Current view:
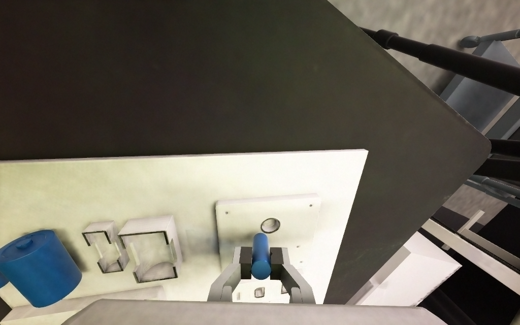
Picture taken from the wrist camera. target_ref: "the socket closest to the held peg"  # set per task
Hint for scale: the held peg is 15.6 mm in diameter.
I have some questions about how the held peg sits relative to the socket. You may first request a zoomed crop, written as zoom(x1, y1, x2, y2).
zoom(180, 190, 310, 320)
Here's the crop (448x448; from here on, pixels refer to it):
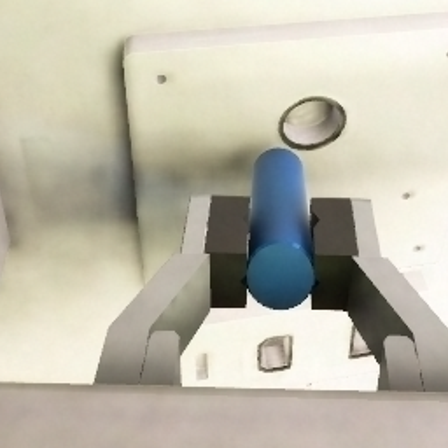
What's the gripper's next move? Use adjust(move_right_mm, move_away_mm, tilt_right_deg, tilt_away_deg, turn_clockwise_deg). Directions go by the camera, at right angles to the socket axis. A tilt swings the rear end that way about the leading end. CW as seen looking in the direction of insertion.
adjust(13.9, -4.2, 4, 25, 0)
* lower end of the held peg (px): [278, 172]
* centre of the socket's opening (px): [312, 123]
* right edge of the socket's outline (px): [340, 115]
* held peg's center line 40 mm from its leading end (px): [279, 251]
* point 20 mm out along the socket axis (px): [327, 174]
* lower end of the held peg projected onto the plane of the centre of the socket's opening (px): [272, 145]
